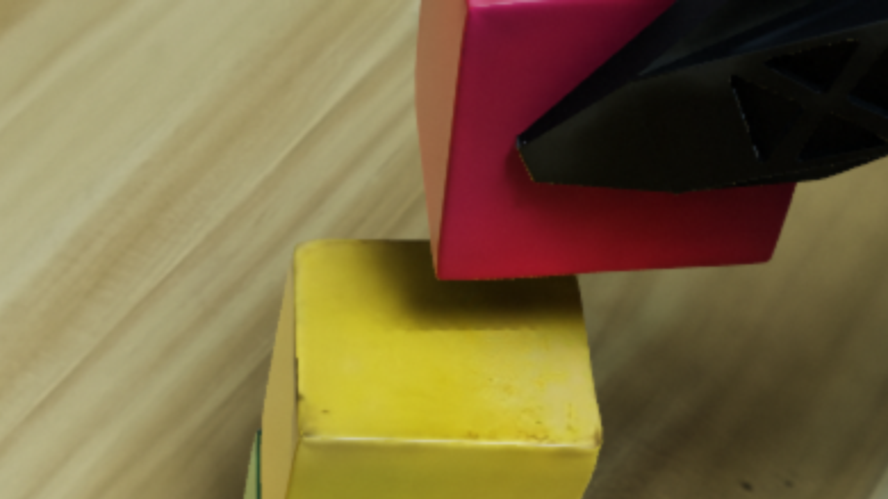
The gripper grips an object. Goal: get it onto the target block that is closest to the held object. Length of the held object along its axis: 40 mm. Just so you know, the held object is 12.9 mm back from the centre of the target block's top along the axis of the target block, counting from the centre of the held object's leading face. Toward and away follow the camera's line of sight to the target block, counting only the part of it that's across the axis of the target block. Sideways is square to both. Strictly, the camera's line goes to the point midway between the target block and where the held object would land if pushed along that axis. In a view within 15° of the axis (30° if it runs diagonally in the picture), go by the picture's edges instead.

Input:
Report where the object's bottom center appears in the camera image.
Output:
(578, 174)
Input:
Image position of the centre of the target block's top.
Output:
(441, 334)
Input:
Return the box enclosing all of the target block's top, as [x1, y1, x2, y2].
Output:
[289, 232, 613, 449]
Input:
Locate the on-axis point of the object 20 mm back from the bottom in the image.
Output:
(605, 38)
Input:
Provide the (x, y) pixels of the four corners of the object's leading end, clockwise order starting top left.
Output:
(412, 93), (713, 69), (771, 266), (434, 285)
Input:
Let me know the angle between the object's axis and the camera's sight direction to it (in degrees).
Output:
52 degrees
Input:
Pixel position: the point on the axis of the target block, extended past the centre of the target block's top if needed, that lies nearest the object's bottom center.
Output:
(463, 259)
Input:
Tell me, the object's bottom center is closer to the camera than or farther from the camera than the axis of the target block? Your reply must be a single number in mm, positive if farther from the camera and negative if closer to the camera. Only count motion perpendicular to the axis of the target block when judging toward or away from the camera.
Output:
21.2
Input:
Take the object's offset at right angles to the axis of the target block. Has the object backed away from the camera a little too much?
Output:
Yes
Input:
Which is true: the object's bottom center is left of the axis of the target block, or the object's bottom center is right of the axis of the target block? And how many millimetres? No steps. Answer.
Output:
right, 10.4 mm
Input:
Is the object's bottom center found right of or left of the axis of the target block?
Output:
right
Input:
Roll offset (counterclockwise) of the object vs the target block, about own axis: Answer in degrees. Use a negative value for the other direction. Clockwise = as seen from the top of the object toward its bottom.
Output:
0
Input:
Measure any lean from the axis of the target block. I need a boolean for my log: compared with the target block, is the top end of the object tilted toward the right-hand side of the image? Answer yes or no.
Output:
no
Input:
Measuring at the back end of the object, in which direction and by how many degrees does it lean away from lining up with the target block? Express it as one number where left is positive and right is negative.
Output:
+7°
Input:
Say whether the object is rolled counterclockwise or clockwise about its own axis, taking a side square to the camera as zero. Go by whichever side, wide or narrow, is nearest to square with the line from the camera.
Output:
counterclockwise
